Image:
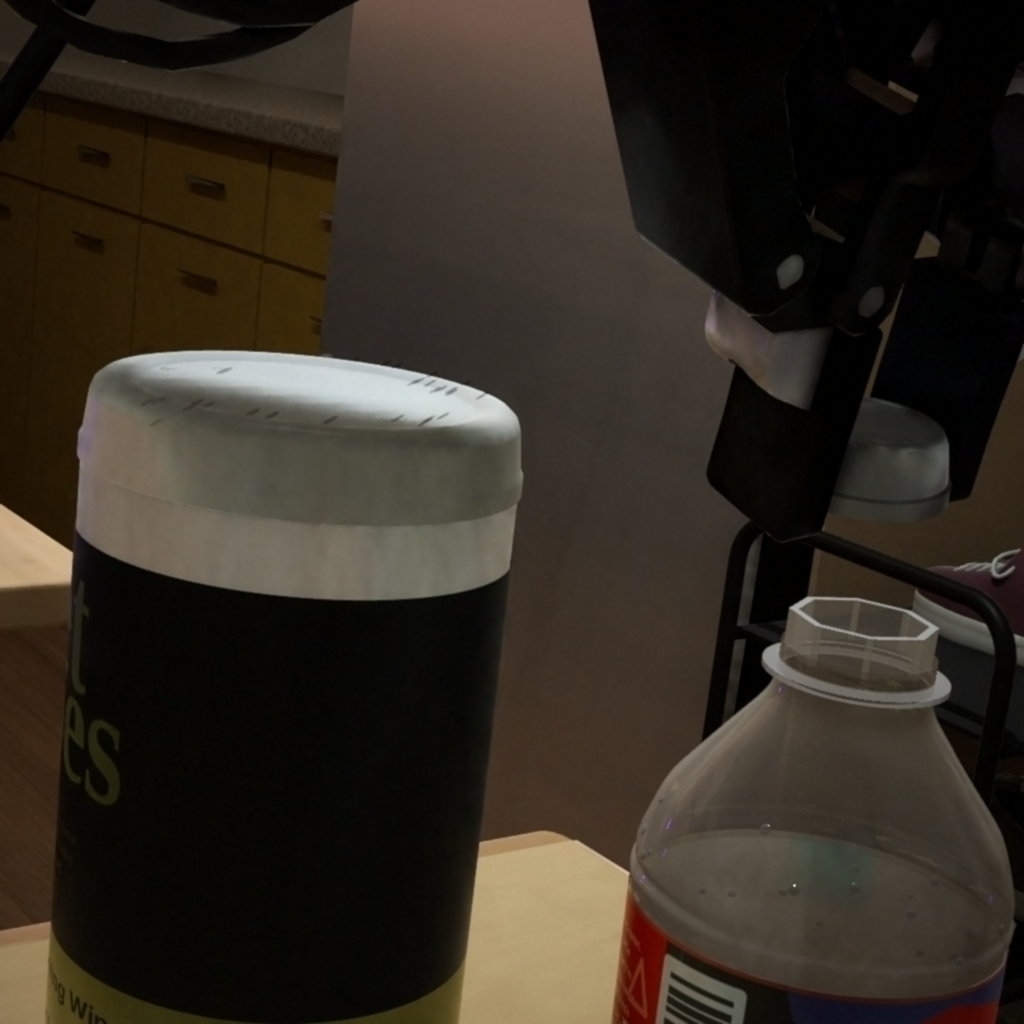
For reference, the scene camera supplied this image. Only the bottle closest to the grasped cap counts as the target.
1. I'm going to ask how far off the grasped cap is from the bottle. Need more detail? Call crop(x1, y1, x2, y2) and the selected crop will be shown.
crop(624, 380, 1024, 780)
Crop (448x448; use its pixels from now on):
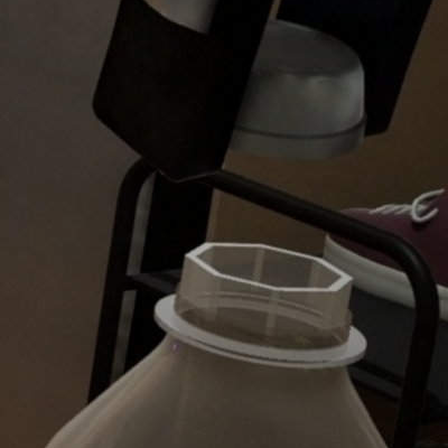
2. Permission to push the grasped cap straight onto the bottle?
Not yet. Tilt the grasped cap's tail end 10 degrees away from the viewer, pivoting on its leading end. Move the grasped cap 4.6 mm to the right and 3.3 mm toward the viewer. Then guide it straight on.
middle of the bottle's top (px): [268, 266]
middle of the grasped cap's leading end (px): [261, 118]
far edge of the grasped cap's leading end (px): [268, 83]
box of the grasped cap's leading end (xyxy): [161, 79, 362, 161]
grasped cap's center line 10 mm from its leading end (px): [272, 55]
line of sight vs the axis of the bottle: 75 degrees
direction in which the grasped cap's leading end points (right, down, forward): [-0.10, 0.91, 0.40]
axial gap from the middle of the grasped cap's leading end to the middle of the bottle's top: 21.1 mm
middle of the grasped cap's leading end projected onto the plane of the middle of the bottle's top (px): [238, 255]
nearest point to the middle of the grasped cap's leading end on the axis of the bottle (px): [291, 128]
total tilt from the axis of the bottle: 10 degrees
